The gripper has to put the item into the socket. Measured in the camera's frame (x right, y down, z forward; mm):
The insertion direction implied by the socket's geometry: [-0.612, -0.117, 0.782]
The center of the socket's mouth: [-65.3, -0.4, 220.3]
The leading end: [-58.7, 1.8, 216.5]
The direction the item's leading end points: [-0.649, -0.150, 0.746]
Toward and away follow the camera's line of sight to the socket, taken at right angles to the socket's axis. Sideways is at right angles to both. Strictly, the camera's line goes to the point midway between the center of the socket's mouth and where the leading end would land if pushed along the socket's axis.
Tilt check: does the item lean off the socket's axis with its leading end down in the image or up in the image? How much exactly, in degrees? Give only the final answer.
Up, 1 degree

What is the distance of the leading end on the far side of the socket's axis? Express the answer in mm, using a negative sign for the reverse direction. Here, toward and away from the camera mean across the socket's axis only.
3

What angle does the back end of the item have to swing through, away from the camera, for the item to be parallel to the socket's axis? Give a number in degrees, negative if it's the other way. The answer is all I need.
-3

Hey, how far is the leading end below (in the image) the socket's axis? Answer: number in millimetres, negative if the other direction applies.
1
